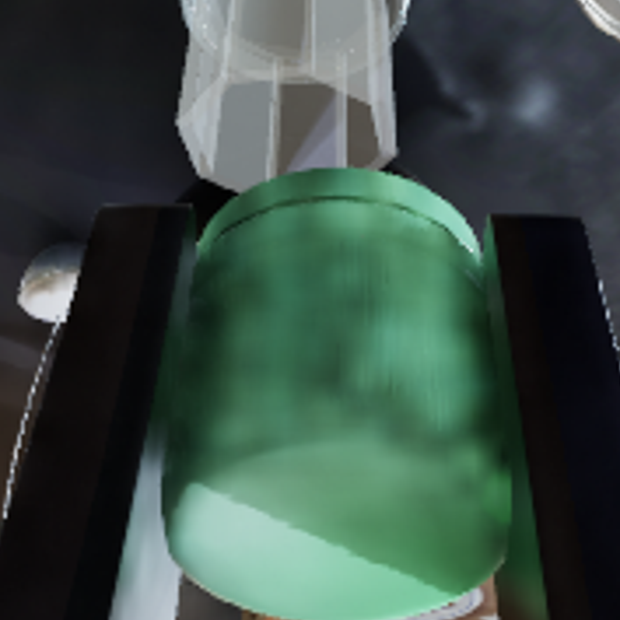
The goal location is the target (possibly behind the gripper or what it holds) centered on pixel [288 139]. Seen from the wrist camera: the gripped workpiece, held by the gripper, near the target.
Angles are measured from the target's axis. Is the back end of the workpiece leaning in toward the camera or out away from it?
toward
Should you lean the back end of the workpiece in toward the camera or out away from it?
away
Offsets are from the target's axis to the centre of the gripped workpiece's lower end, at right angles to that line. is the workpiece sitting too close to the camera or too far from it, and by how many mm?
too far from the camera, 4.3 mm
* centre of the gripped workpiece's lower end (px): (338, 272)
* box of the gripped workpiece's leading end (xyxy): [194, 165, 481, 363]
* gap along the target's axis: 10.9 mm
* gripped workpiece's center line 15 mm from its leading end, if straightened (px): (338, 450)
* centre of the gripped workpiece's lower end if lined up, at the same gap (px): (283, 242)
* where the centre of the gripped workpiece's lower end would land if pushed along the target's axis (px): (337, 170)
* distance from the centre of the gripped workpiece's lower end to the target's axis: 6.4 mm
